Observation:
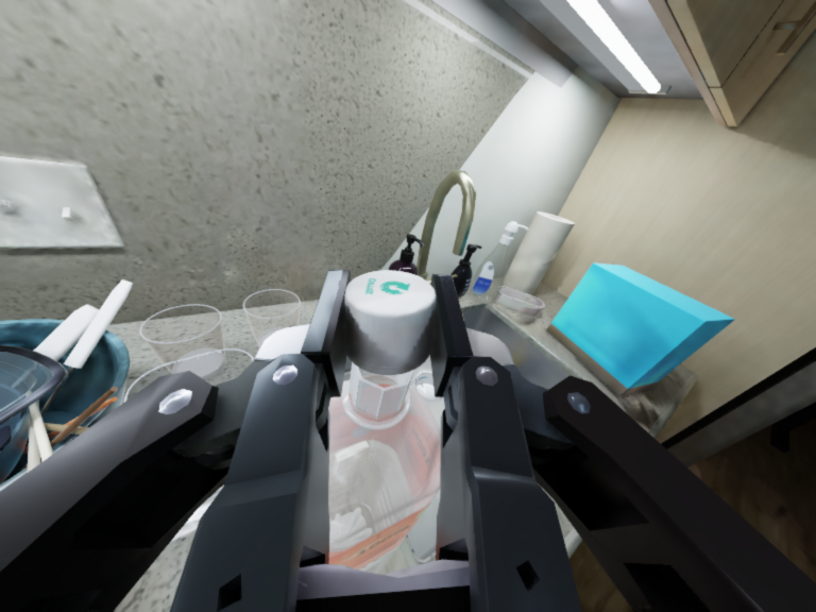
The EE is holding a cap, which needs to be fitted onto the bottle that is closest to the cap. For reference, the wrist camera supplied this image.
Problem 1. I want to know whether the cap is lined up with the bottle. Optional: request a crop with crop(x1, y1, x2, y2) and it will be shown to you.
crop(320, 220, 520, 420)
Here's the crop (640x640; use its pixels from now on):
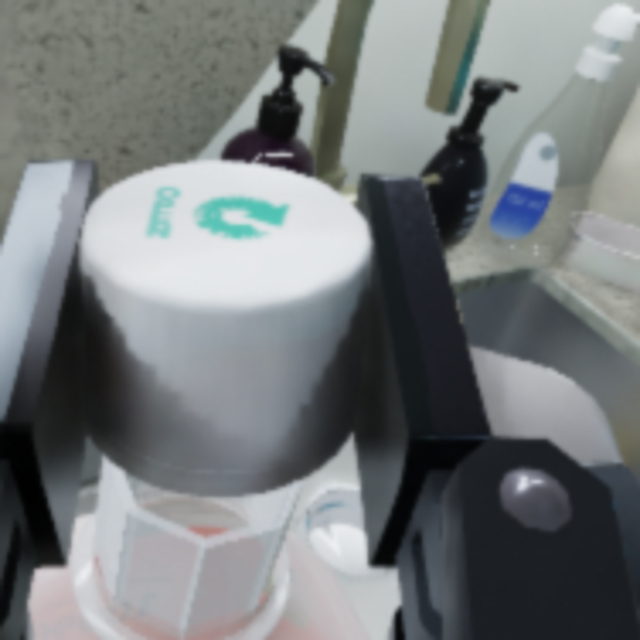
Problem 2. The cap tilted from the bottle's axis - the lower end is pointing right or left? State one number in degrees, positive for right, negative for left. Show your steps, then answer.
Lower end at [222, 391]
20 mm back along its center line: [228, 248]
If it were straight, that would be at [254, 252]
The difference has a component of 25.7 px left
At about 9.58 px/mm, that's 25.7 / 9.58 = 2.7 mm
Its rear end leans asin(2.7 / 20) = 8° that way, so its lower end points right
Answer: 8
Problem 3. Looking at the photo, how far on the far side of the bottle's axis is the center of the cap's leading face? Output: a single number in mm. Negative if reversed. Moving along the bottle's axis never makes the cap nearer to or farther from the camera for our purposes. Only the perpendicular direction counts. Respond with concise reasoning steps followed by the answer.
Lower end at [222, 391], bottle at [209, 460]
Gap along the axis ≈ 15.8 mm
Pushed straight on, it lands at [202, 479]
Its miss has a component of 19.7 px to the near side
Scale that way ≈ 5.87 px/mm
Offset = 19.7 / 5.87 = 3.4 mm
Answer: -3.4
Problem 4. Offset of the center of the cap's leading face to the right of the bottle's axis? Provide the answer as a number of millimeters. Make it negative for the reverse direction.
-0.4
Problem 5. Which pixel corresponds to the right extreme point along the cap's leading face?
[359, 408]
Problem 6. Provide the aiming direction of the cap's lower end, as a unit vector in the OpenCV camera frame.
[-0.08, 0.83, 0.56]
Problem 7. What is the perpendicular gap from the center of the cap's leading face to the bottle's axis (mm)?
3.4
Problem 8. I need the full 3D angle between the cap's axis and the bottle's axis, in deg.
8
